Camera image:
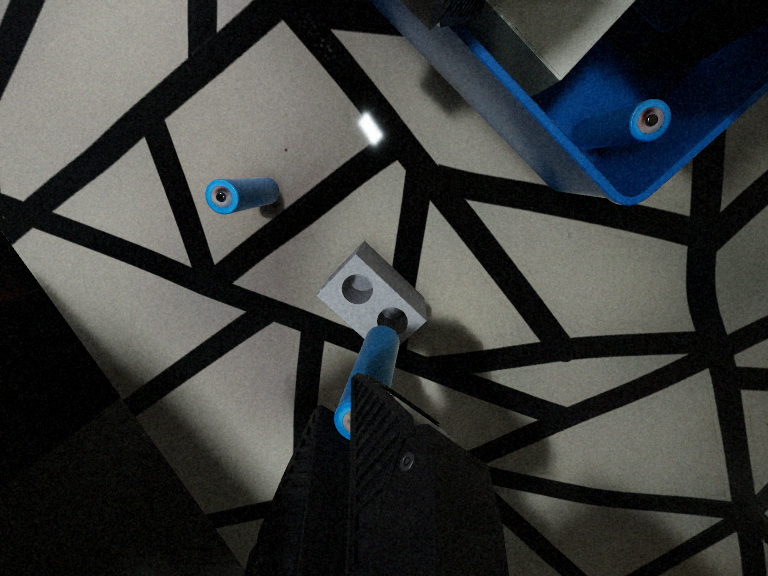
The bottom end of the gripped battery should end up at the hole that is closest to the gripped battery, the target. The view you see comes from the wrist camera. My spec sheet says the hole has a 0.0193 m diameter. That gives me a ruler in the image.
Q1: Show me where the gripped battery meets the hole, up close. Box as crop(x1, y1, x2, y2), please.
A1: crop(300, 280, 430, 410)
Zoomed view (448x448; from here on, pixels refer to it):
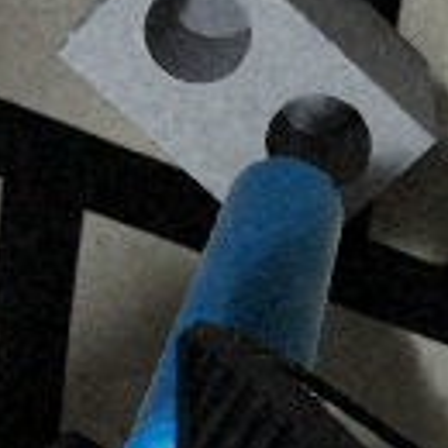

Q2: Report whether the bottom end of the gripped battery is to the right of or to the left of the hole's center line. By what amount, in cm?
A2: 0.41 cm left

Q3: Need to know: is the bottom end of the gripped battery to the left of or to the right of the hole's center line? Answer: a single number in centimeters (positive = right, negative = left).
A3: -0.41

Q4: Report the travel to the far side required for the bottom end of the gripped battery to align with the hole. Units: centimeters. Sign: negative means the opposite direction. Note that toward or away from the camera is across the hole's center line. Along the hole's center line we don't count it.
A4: 0.34

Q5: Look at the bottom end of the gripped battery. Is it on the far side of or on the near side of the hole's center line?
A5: Near side

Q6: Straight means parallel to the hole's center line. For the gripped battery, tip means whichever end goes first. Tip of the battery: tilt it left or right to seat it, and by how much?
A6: Left by 4°

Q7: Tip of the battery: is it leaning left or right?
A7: Right.

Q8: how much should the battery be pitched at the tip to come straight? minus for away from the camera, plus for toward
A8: -3°
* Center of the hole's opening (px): [318, 144]
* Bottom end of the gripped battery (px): [284, 209]
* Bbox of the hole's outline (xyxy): [265, 94, 371, 192]
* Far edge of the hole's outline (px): [311, 192]
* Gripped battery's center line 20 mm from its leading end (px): [264, 274]
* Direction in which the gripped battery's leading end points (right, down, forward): [0.13, -0.33, 0.94]
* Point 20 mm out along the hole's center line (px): [313, 189]
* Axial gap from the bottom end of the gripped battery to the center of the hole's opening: 3.61 cm
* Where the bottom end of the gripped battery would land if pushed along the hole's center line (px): [298, 123]
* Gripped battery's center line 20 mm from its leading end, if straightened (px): [274, 270]
